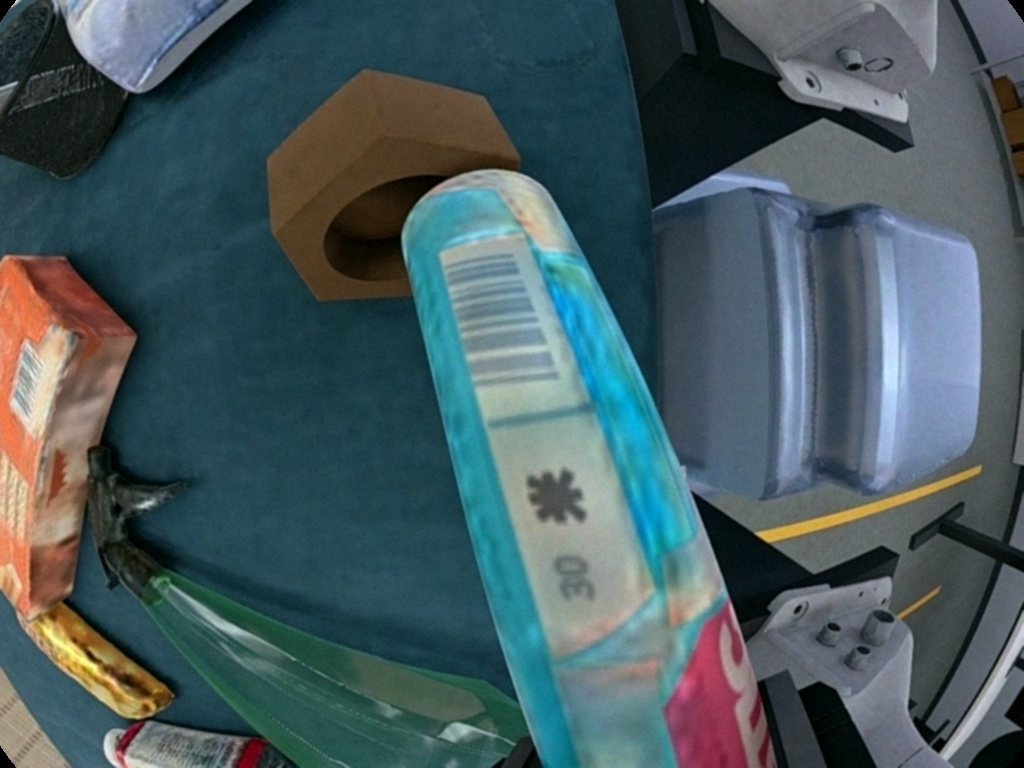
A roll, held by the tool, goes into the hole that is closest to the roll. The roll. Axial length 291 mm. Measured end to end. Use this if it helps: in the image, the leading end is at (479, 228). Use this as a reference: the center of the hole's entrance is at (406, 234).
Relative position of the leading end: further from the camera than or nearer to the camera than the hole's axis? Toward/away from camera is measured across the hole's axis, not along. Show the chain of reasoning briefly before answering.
Leading end at (479, 228), hole at (406, 234)
Gap along the axis ≈ 6.2 mm
Pushed straight in, it lands at (473, 212)
Its miss has a component of 3.8 px further from the camera
Scale that way ≈ 1.97 px/mm
Offset = 3.8 / 1.97 = 1.9 mm
Answer: further
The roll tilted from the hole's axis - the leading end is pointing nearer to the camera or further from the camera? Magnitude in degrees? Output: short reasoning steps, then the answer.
If it were straight, the roll would be seen about 55° from end-on
It's seen about 43° from end-on
Its back end leans 55 - 43 = 12° nearer to the camera, so its leading end points further from the camera
Answer: further, 12°
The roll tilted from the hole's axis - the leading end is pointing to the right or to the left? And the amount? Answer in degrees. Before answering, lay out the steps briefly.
Leading end at (479, 228)
50 mm back along its center line: (530, 369)
If it were straight, that would be at (544, 381)
The difference has a component of 12.7 px to the left
At about 4.12 px/mm, that's 12.7 / 4.12 = 3.1 mm
Its back end leans asin(3.1 / 50) = 4° that way, so its leading end points to the right
Answer: right, 4°
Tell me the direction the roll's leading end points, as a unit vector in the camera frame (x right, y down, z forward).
[-0.27, -0.85, 0.45]
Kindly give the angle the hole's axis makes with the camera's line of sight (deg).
53°
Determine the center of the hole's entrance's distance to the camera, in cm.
13.2 cm
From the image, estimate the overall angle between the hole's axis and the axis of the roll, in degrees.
13°
